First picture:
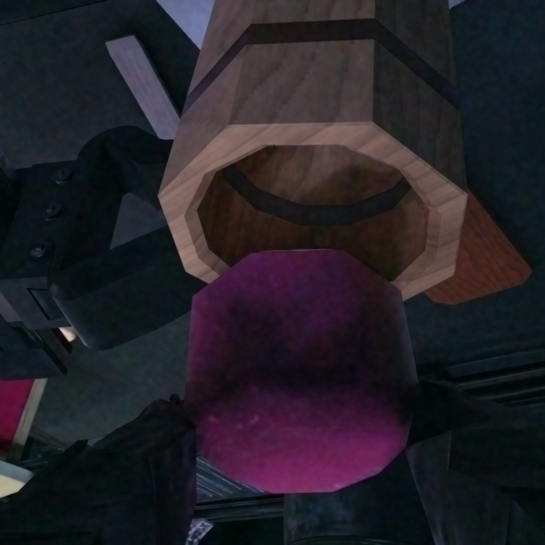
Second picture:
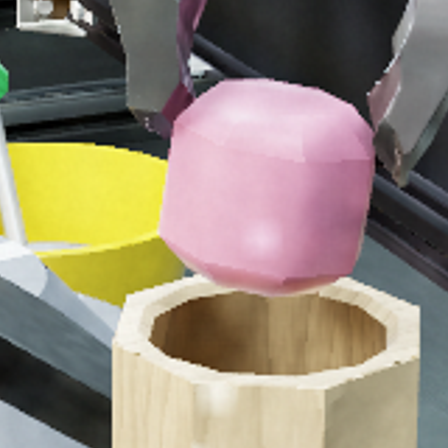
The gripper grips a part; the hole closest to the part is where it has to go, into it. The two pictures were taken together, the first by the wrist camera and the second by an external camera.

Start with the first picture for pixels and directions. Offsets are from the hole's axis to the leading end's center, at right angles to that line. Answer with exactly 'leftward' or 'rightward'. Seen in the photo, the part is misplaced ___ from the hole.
leftward
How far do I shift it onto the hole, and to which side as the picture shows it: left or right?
1.6 mm to the right
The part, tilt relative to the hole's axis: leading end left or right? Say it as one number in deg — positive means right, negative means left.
-7
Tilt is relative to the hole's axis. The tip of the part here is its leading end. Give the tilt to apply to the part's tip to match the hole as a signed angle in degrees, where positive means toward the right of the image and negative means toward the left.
+7°
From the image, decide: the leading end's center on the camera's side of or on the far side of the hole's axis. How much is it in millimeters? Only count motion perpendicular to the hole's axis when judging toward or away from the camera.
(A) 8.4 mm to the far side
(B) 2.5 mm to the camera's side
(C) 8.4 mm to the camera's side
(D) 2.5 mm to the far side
D
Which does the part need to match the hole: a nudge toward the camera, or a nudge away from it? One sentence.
It needs a nudge toward the camera.
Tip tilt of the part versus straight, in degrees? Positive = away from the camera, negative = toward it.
+5°
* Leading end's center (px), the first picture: (294, 293)
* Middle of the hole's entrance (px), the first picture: (311, 236)
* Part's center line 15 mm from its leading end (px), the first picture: (300, 386)
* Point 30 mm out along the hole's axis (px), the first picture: (292, 432)
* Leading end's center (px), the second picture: (255, 272)
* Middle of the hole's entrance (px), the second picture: (269, 324)
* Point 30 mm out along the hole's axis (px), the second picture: (272, 119)
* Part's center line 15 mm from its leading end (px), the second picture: (272, 168)
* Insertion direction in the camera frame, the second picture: [0.00, 0.97, 0.23]
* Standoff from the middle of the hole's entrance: 8.5 mm
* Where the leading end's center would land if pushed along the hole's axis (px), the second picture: (255, 329)
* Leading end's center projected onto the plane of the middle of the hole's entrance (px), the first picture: (300, 246)
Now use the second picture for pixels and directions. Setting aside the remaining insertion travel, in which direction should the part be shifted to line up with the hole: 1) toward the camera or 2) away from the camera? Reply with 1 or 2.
2
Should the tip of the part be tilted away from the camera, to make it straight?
Yes
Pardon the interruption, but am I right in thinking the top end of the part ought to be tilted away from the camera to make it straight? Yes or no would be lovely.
No
